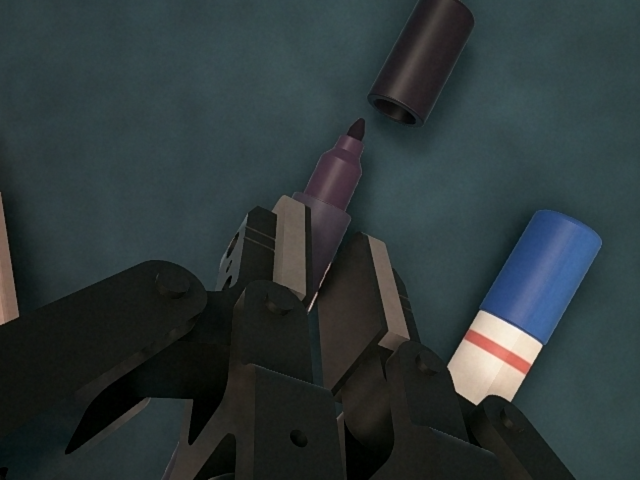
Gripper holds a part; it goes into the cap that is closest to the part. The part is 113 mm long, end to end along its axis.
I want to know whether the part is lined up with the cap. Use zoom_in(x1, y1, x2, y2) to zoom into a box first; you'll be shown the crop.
zoom_in(250, 30, 470, 250)
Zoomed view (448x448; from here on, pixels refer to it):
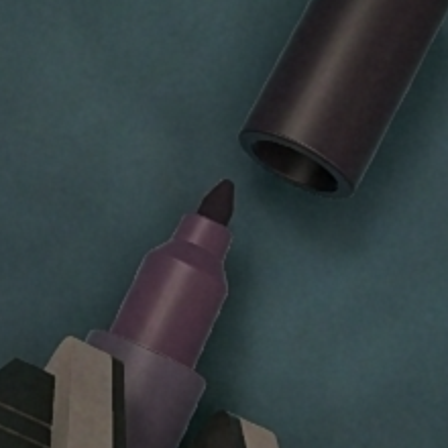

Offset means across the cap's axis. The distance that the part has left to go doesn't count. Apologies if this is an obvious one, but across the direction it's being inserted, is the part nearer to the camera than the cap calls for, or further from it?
nearer

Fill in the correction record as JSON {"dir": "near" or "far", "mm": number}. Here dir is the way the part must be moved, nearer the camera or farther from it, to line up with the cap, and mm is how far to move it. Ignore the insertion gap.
{"dir": "far", "mm": 3.8}

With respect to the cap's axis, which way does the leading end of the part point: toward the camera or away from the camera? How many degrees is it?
1° away

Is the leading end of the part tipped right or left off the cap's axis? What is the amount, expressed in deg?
3° left

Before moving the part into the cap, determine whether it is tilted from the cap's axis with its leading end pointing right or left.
left

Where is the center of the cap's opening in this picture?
[294, 166]

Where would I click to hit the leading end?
[229, 180]

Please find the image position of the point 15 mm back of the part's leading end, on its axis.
[182, 283]

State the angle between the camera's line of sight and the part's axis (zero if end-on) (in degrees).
73

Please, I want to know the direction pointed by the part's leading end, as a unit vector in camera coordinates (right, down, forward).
[0.41, -0.91, 0.07]

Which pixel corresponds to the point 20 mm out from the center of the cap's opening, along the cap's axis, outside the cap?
[226, 296]

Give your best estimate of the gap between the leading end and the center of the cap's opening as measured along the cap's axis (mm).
6.9

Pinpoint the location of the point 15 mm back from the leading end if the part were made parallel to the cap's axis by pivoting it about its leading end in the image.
[176, 281]

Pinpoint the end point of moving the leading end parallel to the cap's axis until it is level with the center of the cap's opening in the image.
[253, 134]
